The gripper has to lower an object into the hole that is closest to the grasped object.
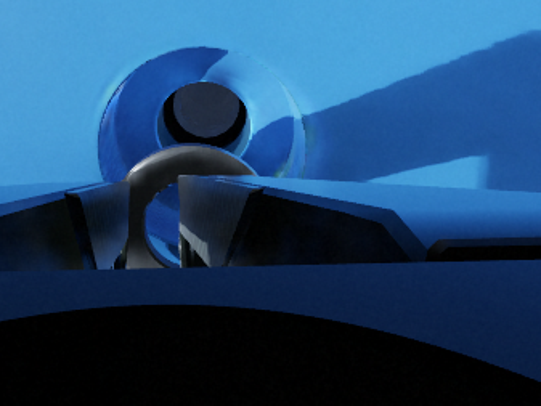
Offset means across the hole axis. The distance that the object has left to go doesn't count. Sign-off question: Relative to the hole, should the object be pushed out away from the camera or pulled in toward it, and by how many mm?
In toward the camera, 11.5 mm
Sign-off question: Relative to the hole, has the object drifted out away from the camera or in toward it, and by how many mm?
Out away from the camera, 11.5 mm
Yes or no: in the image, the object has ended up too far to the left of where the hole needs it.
Yes
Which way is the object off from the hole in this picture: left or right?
left
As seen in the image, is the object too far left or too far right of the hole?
Too far left
